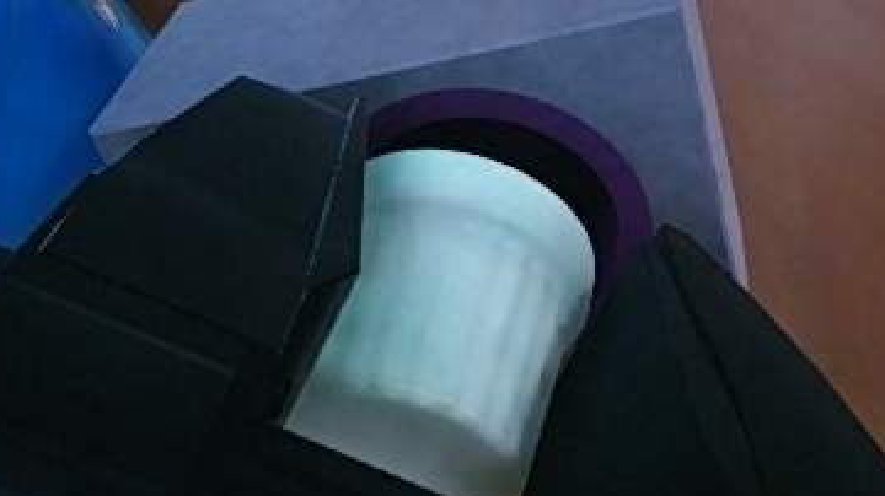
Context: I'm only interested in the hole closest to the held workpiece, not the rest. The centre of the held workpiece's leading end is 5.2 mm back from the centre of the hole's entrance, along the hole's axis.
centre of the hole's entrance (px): (479, 236)
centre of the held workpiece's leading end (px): (457, 244)
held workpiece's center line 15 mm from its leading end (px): (421, 375)
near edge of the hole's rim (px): (502, 120)
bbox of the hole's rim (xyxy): [344, 117, 620, 339]
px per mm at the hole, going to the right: 10.2
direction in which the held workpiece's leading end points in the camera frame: [0.24, -0.72, 0.66]
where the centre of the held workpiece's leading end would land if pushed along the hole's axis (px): (464, 211)
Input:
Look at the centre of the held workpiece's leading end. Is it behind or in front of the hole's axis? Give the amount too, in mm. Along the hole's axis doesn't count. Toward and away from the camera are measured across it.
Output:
3 mm in front
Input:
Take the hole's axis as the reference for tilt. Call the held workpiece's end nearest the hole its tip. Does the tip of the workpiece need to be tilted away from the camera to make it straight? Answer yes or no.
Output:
yes
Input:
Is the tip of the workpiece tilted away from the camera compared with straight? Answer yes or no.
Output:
no
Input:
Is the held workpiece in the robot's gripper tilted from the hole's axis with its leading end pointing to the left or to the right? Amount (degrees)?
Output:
3° right
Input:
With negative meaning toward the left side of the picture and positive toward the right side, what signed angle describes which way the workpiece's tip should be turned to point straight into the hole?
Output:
-3°
